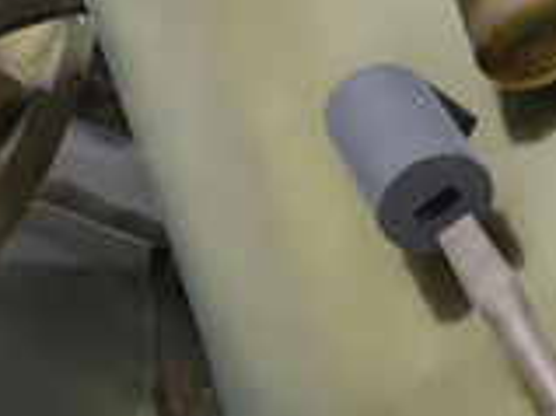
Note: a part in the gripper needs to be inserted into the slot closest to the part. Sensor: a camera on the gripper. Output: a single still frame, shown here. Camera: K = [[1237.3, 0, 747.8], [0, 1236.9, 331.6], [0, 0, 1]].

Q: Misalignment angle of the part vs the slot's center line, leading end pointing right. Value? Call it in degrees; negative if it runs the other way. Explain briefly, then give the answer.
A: Leading end at (454, 226)
30 mm back along its center line: (523, 336)
If it were straight, that would be at (524, 338)
The difference has a component of 0.1 px right
At about 6.62 px/mm, that's 0.1 / 6.62 = 0.0 mm
Its rear end leans asin(0.0 / 30) = 0° that way
Answer: 0
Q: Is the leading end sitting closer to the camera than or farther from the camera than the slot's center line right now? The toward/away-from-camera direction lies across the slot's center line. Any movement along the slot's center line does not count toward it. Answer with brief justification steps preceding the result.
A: Leading end at (454, 226), slot at (437, 205)
Gap along the axis ≈ 9.4 mm
Pushed straight in, it lands at (435, 196)
Its miss has a component of 9.0 px closer to the camera
Scale that way ≈ 4.55 px/mm
Offset = 9.0 / 4.55 = 2.0 mm
Answer: Closer
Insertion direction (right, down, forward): [-0.50, -0.62, 0.61]
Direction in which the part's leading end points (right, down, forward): [-0.50, -0.61, 0.62]
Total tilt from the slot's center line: 1 deg
